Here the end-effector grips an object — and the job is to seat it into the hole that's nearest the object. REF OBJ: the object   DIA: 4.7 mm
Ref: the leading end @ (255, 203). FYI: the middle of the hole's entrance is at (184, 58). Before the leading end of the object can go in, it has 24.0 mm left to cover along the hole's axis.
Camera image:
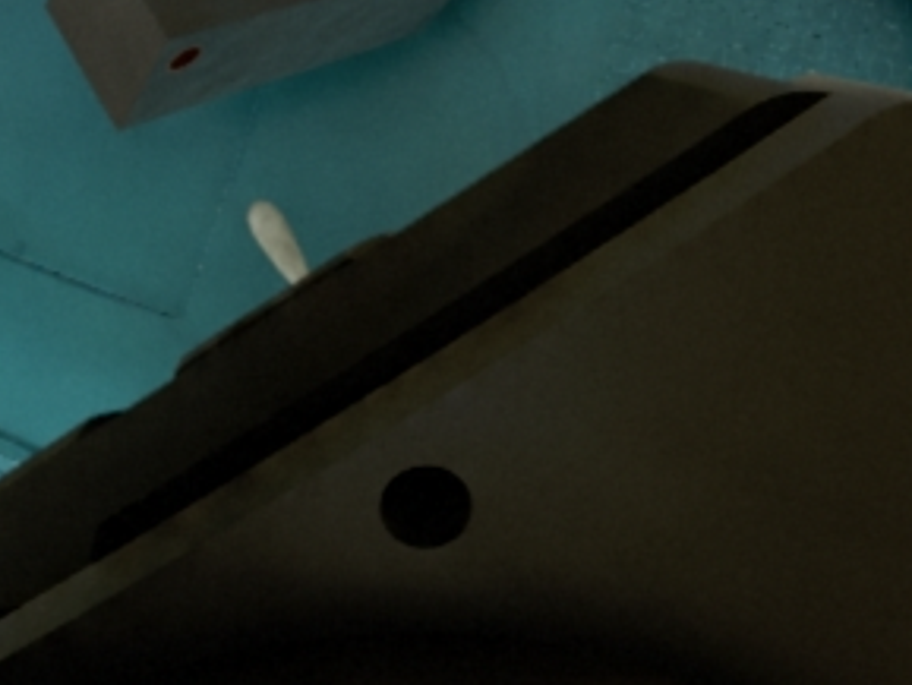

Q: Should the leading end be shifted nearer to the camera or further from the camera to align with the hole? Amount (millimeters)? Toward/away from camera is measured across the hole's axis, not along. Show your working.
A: Leading end at (255, 203), hole at (184, 58)
Gap along the axis ≈ 24.0 mm
Pushed straight in, it lands at (172, 71)
Its miss has a component of 4.1 px further from the camera
Scale that way ≈ 2.58 px/mm
Offset = 4.1 / 2.58 = 1.6 mm
So: 1.6 mm nearer
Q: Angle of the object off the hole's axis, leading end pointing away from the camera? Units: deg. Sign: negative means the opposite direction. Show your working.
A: If it were straight, the object would be seen about 75° from end-on
It's seen about 75° from end-on
Its tail end leans 75 - 75 = 0°
So: 0
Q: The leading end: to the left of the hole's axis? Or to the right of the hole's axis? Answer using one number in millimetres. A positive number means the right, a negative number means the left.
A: -2.6
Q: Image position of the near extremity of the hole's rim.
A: (180, 52)
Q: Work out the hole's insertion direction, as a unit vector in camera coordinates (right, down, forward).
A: [-0.55, -0.82, 0.14]
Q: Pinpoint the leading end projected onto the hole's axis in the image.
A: (268, 190)
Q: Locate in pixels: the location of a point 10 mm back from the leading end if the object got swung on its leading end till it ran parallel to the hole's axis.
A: (292, 260)
